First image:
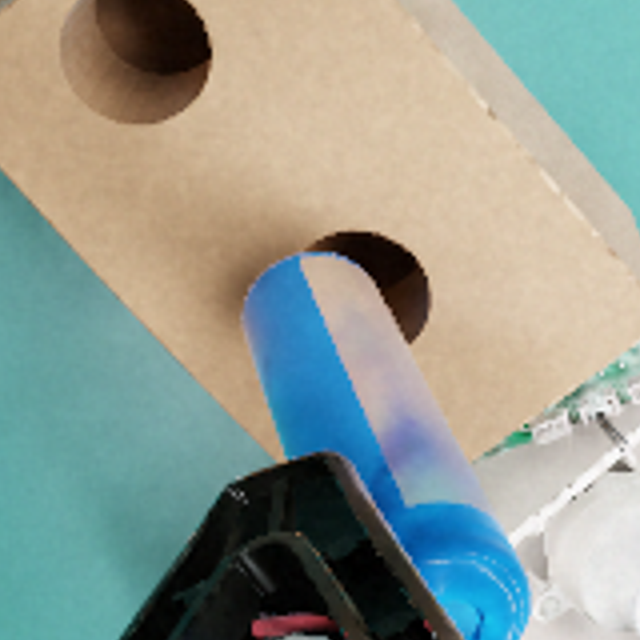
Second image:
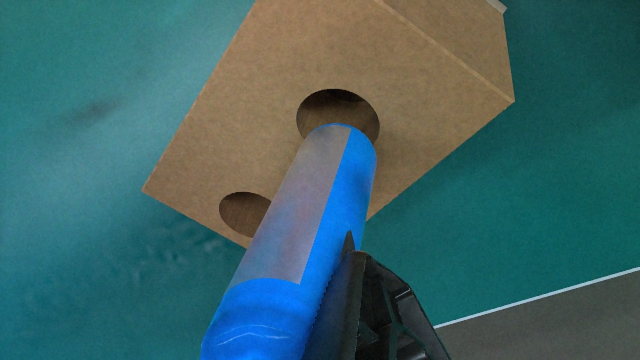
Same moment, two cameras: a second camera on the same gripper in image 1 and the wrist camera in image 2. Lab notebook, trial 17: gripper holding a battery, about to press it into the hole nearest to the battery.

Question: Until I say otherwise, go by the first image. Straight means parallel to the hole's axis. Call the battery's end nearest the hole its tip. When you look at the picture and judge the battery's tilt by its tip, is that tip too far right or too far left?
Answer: The tip is too far left.
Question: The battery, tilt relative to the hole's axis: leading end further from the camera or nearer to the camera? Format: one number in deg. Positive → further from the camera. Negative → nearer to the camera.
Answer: -3
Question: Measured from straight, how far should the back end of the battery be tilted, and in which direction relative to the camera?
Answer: 3°, toward the camera
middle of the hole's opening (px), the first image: x=356, y=298
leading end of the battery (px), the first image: x=309, y=310
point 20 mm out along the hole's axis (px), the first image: x=352, y=366
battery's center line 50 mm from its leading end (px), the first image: x=405, y=535
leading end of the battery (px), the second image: x=338, y=157
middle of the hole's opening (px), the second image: x=337, y=124
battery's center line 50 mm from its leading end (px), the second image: x=290, y=297
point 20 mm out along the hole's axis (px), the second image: x=322, y=182
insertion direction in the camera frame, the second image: [0.18, -0.68, 0.71]
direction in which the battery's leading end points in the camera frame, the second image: [0.18, -0.47, 0.86]
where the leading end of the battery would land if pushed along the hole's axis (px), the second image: x=341, y=144
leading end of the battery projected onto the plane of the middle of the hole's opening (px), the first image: x=311, y=294
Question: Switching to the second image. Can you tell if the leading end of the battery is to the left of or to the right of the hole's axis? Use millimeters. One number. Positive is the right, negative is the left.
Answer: 2.2
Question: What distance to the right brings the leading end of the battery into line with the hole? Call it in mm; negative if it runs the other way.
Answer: -2.2
